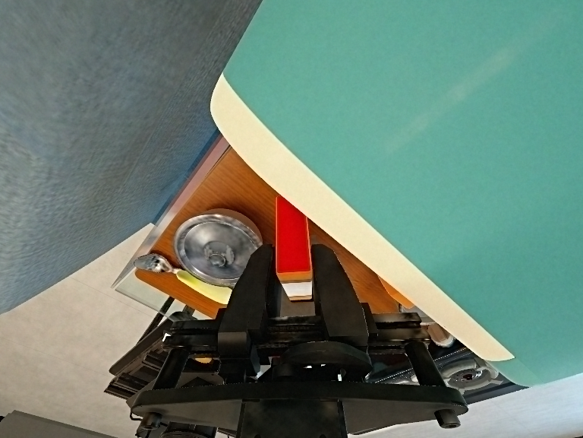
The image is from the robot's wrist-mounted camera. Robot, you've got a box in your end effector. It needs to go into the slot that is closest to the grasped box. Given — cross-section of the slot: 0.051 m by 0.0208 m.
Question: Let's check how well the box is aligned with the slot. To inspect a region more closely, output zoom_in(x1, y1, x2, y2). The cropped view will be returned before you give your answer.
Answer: zoom_in(230, 200, 360, 330)
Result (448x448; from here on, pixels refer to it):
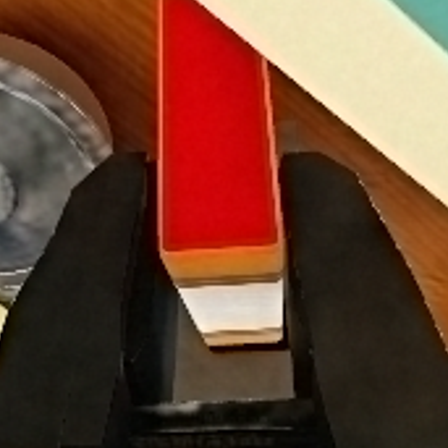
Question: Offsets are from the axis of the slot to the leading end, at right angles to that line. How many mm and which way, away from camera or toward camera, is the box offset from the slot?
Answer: 1.7 mm toward the camera.
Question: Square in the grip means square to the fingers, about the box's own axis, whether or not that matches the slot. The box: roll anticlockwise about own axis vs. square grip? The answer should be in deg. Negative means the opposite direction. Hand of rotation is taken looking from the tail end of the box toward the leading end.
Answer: 1
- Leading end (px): (238, 241)
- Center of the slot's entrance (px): (246, 247)
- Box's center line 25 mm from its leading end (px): (232, 206)
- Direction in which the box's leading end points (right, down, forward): [0.08, 0.52, 0.85]
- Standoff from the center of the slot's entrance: 12.3 mm
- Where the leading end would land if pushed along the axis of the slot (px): (240, 254)
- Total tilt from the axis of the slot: 1°
